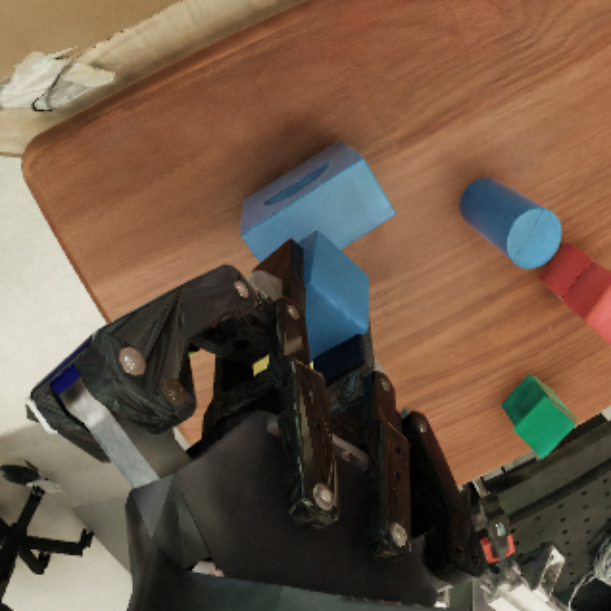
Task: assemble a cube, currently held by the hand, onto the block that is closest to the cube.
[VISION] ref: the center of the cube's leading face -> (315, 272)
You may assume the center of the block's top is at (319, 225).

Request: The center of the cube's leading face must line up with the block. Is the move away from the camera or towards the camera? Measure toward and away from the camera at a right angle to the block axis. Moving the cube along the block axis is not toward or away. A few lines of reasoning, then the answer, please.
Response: Leading end at (315, 272), block at (319, 225)
Gap along the axis ≈ 25.7 mm
Pushed straight on, it lands at (308, 248)
Its miss has a component of 18.6 px away from the camera
Scale that way ≈ 2.25 px/mm
Offset = 18.6 / 2.25 = 8.3 mm
So: towards
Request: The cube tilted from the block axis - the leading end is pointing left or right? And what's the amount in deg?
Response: 16 degrees right
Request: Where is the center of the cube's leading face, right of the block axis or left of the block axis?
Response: left
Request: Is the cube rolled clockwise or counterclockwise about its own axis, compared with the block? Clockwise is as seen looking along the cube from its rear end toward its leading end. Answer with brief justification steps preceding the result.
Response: Across its leading end, its midline runs from (288, 249) to (340, 294)
Matched to the block, that would run from (294, 245) to (334, 297)
So it's rolled about 12° counterclockwise
So: counterclockwise
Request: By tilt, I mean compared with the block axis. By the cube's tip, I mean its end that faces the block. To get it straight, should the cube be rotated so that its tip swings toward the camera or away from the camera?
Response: Away from the camera
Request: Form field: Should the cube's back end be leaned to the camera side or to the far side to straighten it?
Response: The back end should be leaned 14° to the camera side.
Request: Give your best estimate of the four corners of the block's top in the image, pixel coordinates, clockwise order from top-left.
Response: (239, 235), (363, 156), (398, 214), (277, 289)
